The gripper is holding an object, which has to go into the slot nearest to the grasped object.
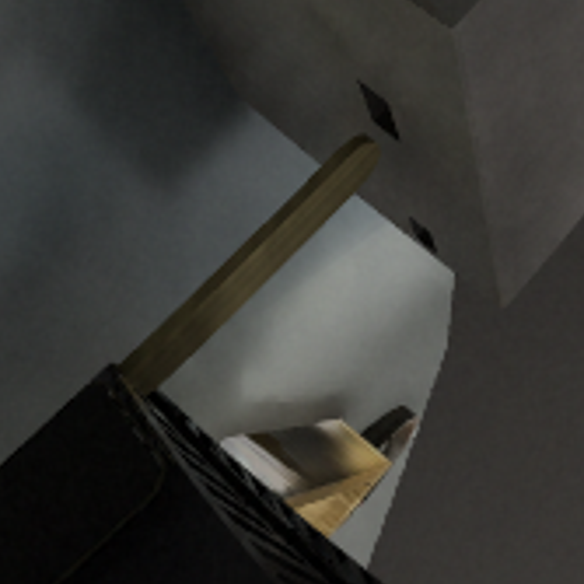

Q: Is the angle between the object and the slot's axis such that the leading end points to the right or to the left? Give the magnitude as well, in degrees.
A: 0°
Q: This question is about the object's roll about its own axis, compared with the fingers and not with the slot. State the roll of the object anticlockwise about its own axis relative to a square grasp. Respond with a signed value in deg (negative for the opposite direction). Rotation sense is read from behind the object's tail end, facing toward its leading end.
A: 1
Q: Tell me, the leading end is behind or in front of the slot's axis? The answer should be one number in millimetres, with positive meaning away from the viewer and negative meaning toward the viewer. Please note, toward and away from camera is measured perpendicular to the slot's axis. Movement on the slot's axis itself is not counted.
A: -5
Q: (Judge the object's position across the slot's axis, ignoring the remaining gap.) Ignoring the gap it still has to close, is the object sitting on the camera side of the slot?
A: Yes
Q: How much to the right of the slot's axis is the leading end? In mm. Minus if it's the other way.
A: 2
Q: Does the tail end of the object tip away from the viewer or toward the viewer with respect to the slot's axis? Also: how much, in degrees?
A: 0°
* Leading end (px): [374, 142]
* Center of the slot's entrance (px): [379, 112]
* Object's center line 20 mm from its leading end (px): [259, 259]
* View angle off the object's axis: 79°
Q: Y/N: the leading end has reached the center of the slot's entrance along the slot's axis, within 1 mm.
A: No
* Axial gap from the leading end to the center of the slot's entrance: 4 mm
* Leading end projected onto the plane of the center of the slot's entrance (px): [398, 117]
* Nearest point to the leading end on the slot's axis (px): [356, 137]
